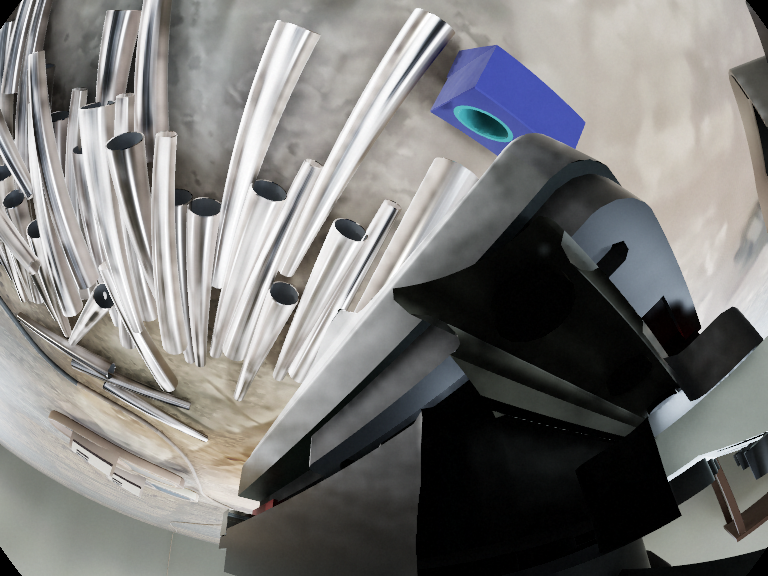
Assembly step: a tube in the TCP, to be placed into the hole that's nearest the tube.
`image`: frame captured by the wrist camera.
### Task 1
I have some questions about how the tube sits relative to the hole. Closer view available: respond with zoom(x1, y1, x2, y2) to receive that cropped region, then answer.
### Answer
zoom(380, 70, 580, 270)
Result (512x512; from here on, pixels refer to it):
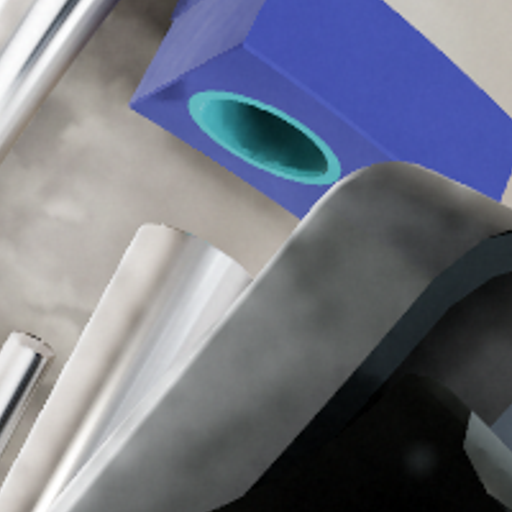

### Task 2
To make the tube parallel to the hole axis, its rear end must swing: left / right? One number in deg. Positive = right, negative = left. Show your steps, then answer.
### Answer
Leading end at (199, 260)
30 mm back along its center line: (104, 425)
If it were straight, that would be at (112, 430)
The difference has a component of 8.3 px left
At about 6.57 px/mm, that's 8.3 / 6.57 = 1.3 mm
Its rear end leans asin(1.3 / 30) = 2° that way, so its leading end points right
Answer: 2

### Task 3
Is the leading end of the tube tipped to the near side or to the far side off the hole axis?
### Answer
Far side

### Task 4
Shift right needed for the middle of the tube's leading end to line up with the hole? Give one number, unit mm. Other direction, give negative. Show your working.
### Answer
Leading end at (199, 260), hole at (263, 139)
Gap along the axis ≈ 23.5 mm
Pushed straight in, it lands at (261, 136)
Its miss has a component of 3.6 px left
Scale that way ≈ 6.35 px/mm
Offset = 3.6 / 6.35 = 0.6 mm
Answer: 0.6

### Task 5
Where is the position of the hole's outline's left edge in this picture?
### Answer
(200, 108)

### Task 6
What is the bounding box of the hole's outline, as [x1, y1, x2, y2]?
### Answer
[200, 99, 328, 177]

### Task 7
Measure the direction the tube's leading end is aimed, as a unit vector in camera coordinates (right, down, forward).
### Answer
[0.49, -0.86, -0.13]

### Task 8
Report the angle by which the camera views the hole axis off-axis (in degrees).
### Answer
68°
